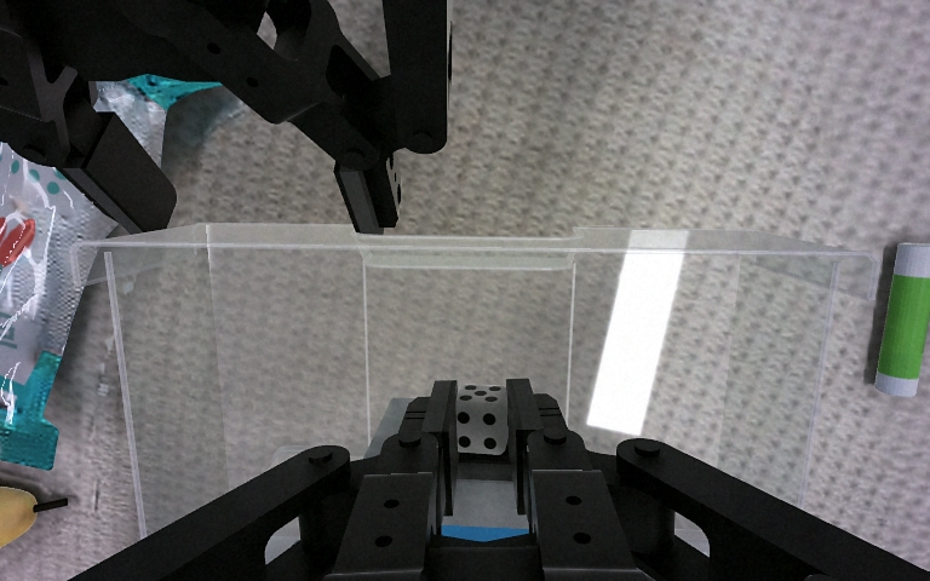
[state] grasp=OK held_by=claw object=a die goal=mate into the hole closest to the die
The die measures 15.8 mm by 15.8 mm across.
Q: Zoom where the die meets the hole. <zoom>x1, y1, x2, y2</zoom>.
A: <zoom>400, 370, 560, 530</zoom>
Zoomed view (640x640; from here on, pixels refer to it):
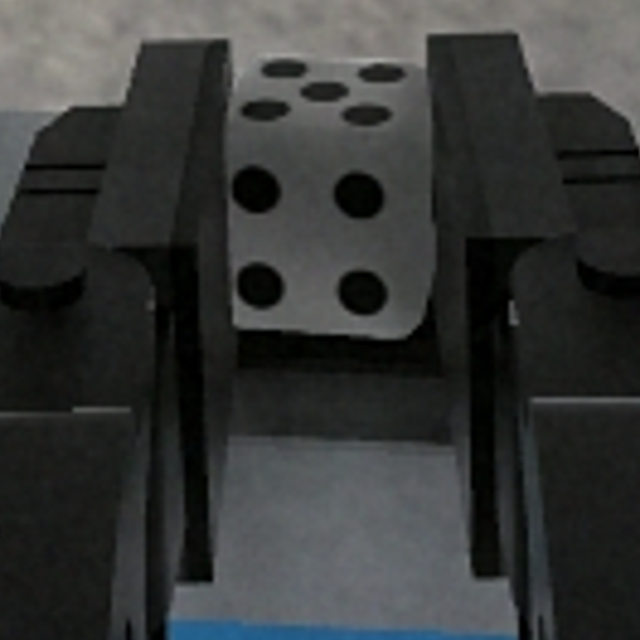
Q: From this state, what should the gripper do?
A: Tilt the die's tail end 3° right, pivoting on its leading end. Twist it 9° counterclockwise, as seen from its tail end. Move the die 7.7 mm farther from the camera. Then guide it straight in.
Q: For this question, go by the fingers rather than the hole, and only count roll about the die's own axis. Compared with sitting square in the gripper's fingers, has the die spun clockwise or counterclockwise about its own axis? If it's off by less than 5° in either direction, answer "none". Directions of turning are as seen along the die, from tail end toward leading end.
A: clockwise
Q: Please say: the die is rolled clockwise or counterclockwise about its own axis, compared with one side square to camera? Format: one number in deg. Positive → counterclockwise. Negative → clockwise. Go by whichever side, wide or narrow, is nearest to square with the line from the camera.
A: -11
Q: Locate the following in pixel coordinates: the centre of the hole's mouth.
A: (352, 293)
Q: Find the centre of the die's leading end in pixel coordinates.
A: (330, 288)
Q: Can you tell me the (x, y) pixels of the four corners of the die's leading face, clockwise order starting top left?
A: (251, 233), (445, 245), (420, 350), (207, 334)
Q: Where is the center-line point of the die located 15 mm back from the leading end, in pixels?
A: (324, 101)
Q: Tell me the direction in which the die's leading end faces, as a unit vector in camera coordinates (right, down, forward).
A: [0.04, 0.98, 0.21]
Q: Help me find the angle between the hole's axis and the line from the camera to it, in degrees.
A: 62°
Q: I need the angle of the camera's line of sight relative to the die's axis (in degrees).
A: 61°
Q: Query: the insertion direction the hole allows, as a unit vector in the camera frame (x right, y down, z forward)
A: [-0.02, 0.98, 0.19]
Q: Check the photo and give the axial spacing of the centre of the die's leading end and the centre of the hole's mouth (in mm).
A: 4.4 mm
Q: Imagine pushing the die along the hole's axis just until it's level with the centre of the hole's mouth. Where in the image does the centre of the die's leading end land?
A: (329, 342)
